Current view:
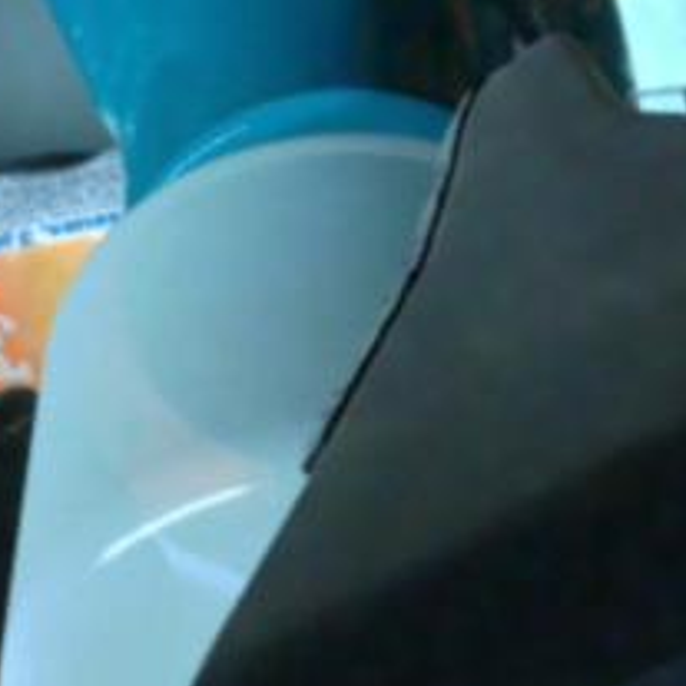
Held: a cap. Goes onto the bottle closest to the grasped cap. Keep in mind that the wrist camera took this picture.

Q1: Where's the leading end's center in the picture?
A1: [343, 385]
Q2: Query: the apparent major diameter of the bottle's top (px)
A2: 455
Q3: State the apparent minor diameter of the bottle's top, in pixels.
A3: 386
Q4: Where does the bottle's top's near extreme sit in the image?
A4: [335, 97]
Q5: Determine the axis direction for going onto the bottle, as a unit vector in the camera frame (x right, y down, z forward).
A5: [0.05, -0.46, 0.89]
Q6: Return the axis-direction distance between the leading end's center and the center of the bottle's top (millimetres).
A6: 5.0
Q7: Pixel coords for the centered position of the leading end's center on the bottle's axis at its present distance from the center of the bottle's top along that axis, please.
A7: [346, 350]
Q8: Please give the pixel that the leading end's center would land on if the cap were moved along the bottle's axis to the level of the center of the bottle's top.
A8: [341, 336]
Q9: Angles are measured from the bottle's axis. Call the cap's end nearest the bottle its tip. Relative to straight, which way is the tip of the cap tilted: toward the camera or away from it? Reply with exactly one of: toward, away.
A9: toward
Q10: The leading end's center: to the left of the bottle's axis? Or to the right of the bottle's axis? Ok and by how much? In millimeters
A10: 0.2 mm left
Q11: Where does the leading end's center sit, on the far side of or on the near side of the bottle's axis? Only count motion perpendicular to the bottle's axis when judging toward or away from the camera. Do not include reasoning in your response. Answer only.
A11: far side
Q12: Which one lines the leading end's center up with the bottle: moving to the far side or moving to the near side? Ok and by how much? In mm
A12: 2.3 mm to the near side
